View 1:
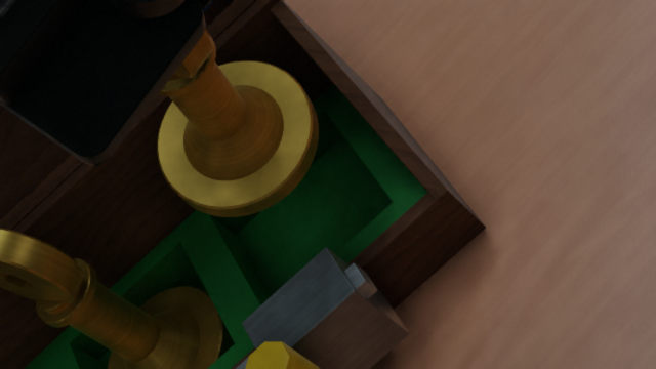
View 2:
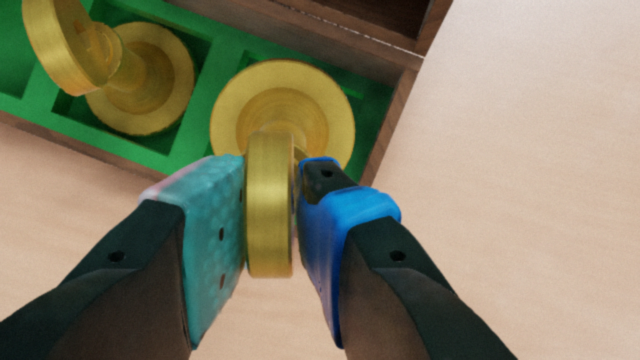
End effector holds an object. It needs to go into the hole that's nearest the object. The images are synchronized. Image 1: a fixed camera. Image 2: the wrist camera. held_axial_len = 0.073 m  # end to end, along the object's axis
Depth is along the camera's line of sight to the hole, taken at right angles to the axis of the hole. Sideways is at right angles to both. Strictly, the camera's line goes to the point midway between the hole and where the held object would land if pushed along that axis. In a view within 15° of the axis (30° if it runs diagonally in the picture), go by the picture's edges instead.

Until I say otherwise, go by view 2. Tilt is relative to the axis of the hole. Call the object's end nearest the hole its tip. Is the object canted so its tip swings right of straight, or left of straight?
Left

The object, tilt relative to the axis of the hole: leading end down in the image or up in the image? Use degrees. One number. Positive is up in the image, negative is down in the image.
20

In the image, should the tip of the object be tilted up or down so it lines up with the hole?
down

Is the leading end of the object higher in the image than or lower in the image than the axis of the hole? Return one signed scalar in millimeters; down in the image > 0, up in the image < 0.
2

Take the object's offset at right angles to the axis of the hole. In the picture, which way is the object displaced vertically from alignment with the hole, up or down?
Down
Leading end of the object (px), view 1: [241, 142]
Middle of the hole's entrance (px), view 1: [296, 208]
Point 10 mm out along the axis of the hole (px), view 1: [274, 190]
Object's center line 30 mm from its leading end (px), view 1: [198, 86]
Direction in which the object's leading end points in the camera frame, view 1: [0.27, 0.40, 0.88]
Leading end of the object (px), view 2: [283, 128]
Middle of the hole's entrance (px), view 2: [280, 132]
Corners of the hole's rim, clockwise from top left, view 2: [244, 48], [365, 94], [318, 216], [197, 169]
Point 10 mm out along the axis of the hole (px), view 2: [277, 129]
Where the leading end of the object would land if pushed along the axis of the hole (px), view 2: [292, 137]
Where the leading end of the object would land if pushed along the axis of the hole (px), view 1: [308, 199]

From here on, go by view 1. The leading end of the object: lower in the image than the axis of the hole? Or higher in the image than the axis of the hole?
Higher
